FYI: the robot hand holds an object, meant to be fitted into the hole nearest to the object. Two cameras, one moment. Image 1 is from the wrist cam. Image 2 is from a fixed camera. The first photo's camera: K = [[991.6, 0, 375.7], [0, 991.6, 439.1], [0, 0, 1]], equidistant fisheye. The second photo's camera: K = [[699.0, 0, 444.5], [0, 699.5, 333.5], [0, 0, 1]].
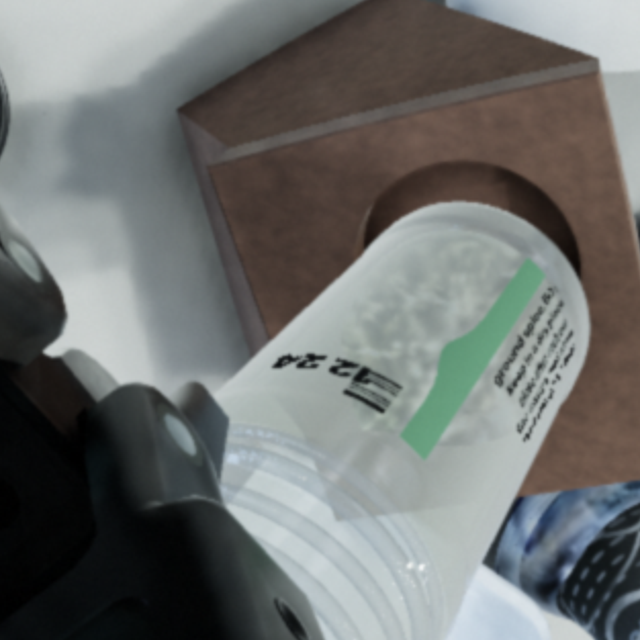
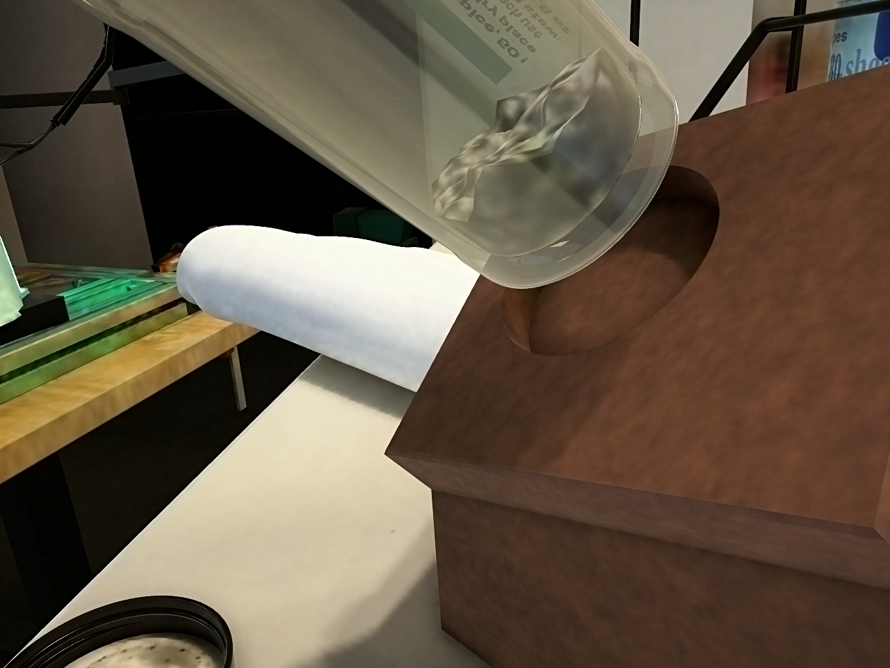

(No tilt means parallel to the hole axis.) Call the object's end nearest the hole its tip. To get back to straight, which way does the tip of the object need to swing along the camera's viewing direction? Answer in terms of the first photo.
Away from the camera

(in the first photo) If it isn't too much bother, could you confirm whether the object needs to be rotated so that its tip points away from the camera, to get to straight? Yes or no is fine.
Yes

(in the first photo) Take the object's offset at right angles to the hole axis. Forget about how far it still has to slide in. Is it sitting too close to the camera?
No

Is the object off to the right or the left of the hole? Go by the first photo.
It's off to the right.

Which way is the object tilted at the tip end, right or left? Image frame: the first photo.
Right

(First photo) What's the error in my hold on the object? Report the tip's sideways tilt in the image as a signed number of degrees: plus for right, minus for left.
11°
